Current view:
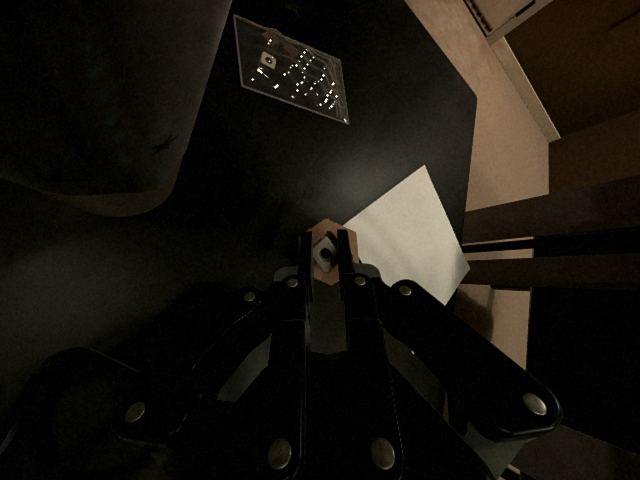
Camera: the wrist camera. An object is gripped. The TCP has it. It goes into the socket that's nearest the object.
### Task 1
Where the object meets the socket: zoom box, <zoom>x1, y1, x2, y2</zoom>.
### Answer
<zoom>280, 210, 380, 310</zoom>
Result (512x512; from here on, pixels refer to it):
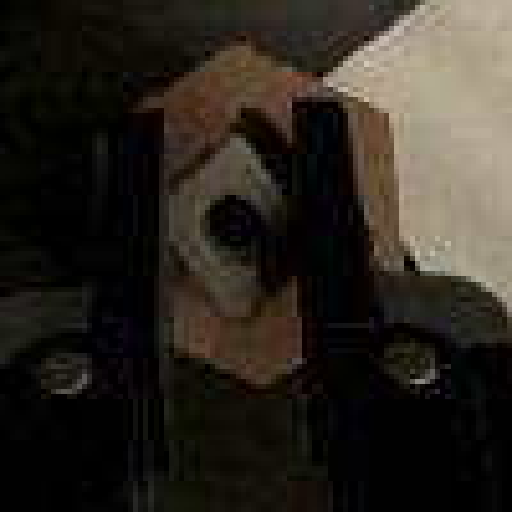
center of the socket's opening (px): (248, 213)
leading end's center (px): (233, 217)
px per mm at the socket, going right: 7.5
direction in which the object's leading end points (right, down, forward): [0.03, -0.04, 1.00]
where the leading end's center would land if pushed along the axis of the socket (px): (233, 216)
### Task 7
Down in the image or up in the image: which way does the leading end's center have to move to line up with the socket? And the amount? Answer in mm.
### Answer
up, 0.4 mm
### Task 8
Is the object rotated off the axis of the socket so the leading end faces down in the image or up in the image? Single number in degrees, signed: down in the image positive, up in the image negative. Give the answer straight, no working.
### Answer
-4.8
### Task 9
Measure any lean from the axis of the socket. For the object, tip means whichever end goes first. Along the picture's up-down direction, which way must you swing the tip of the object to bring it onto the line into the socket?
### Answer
Downward
